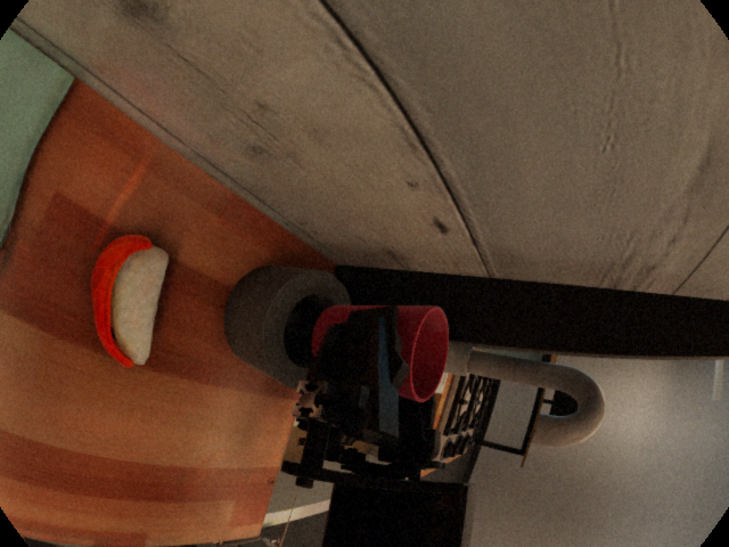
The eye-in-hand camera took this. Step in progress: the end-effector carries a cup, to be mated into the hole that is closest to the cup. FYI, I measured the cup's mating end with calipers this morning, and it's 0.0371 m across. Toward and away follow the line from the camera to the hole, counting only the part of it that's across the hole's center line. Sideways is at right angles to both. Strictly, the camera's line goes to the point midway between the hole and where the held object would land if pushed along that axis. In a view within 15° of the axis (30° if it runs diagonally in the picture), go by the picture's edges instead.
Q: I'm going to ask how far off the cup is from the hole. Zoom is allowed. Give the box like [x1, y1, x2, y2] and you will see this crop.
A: [220, 240, 490, 510]
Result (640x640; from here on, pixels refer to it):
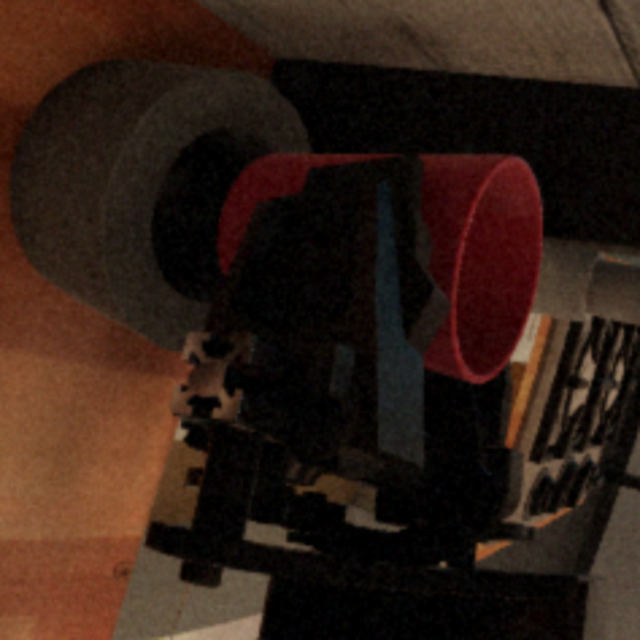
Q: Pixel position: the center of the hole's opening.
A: (223, 216)
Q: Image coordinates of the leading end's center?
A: (269, 229)
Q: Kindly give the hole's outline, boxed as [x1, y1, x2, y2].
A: [151, 126, 283, 302]
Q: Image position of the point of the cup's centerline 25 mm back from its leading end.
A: (365, 247)
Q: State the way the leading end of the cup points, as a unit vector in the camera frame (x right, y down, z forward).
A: [-0.82, -0.02, 0.58]
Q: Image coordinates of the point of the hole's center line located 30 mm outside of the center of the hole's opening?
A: (325, 246)
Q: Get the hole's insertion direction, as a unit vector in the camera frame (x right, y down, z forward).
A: [-0.79, -0.08, 0.61]
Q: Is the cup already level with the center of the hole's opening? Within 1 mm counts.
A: no
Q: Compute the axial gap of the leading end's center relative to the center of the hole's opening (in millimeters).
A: 13
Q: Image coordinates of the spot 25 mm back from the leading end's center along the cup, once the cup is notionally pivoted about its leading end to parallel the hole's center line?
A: (362, 256)
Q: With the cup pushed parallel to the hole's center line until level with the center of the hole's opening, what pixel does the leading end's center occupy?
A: (229, 217)
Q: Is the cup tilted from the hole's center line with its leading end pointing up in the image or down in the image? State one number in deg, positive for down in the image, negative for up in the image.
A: +4
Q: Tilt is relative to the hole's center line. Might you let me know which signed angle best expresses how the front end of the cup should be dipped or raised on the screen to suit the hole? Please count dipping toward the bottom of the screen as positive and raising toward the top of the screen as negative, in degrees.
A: -4°
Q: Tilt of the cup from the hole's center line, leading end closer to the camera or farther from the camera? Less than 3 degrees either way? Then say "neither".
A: neither
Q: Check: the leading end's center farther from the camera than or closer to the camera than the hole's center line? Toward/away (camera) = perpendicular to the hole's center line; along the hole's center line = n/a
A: farther
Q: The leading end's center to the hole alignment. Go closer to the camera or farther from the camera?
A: closer
